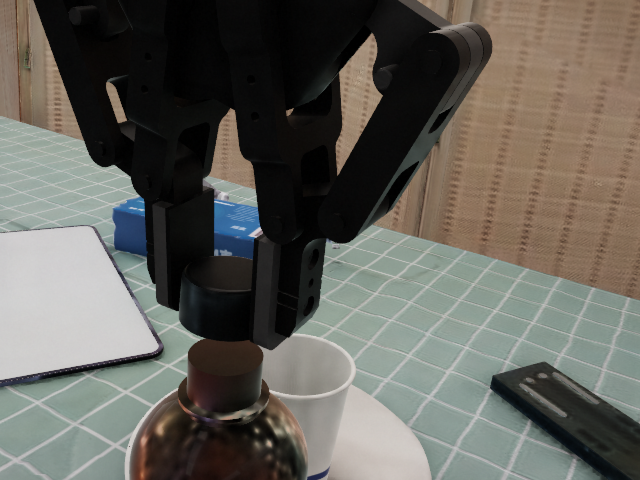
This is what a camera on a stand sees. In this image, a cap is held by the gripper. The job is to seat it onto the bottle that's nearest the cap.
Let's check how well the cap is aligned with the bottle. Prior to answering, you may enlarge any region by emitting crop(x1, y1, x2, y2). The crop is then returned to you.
crop(150, 270, 320, 440)
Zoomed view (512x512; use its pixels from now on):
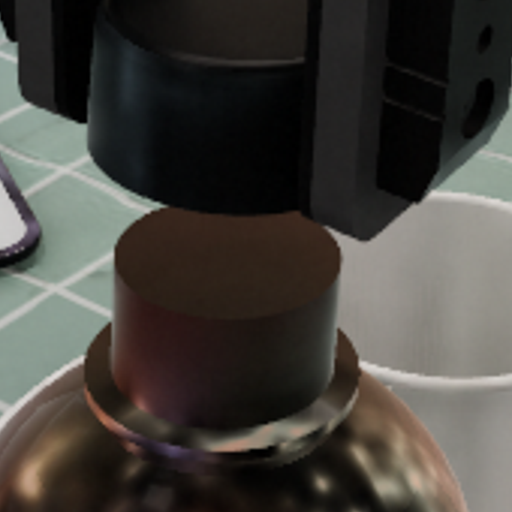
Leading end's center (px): (230, 146)
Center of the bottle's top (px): (228, 254)
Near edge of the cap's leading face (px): (227, 217)
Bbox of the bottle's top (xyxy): [115, 196, 341, 318]
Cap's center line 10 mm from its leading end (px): (238, 62)
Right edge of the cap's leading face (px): (372, 155)
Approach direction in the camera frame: [-0.09, 0.92, 0.38]
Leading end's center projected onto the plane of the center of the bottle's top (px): (225, 255)
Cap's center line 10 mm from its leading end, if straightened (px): (234, 63)
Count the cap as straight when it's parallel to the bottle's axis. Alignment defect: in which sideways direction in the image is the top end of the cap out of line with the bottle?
Right
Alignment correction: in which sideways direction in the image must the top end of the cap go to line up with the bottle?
Left
